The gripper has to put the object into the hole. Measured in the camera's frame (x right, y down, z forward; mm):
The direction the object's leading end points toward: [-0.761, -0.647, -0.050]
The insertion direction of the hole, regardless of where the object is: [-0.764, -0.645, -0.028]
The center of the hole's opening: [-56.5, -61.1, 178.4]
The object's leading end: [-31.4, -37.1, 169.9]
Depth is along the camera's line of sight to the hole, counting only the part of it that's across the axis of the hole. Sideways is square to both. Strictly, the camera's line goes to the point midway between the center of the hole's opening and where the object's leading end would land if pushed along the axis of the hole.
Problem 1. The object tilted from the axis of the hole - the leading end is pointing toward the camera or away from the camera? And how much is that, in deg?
Toward, 1°
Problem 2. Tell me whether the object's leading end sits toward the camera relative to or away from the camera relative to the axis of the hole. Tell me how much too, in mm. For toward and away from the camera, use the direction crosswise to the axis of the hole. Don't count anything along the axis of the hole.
Toward, 10 mm
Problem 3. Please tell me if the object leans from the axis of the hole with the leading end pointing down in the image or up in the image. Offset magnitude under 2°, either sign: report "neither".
neither
